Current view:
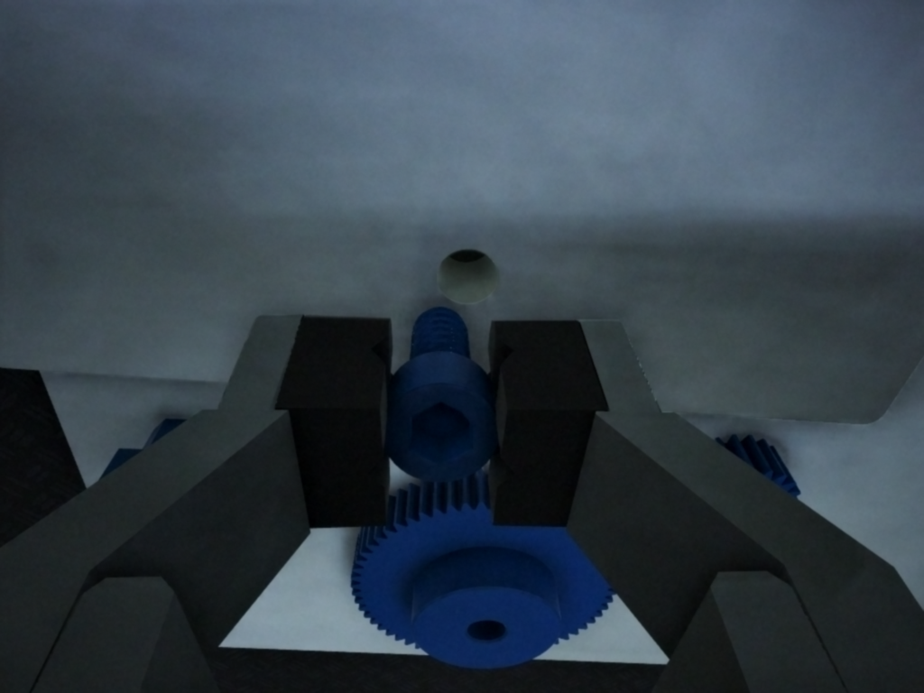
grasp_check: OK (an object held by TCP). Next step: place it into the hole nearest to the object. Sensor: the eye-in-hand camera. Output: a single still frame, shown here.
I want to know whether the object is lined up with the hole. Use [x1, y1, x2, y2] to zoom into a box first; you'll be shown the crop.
[210, 170, 580, 540]
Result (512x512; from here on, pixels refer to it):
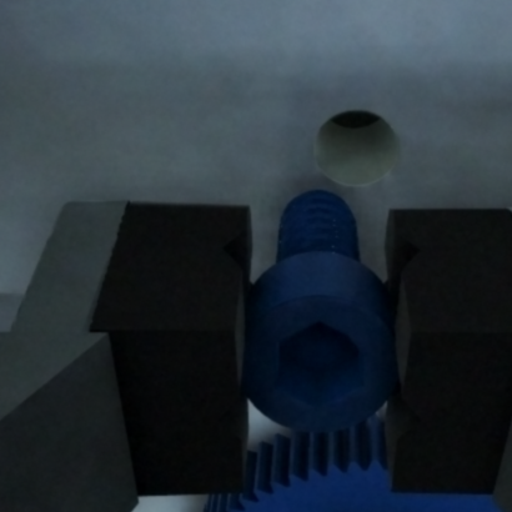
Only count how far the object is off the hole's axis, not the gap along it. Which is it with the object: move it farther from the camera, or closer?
Move it closer to the camera, 7.1 mm.
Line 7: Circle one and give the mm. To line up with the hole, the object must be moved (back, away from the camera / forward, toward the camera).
Forward, toward the camera, 7.1 mm
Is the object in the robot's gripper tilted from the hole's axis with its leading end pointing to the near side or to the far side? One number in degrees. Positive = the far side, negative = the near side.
11.1
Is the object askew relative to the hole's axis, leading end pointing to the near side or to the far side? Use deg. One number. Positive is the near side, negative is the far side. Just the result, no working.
-11.1
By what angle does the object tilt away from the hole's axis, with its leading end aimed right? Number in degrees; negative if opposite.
-1.5
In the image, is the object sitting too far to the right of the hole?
No
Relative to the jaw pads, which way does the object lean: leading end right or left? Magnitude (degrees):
Right, 0.6°
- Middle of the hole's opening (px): [356, 150]
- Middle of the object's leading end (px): [318, 225]
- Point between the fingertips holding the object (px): [318, 257]
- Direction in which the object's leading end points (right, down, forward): [-0.04, -0.41, 0.91]
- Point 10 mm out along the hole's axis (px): [357, 200]
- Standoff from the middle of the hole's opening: 3.9 mm
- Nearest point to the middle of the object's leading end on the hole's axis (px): [356, 168]
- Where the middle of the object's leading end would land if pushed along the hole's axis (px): [318, 206]
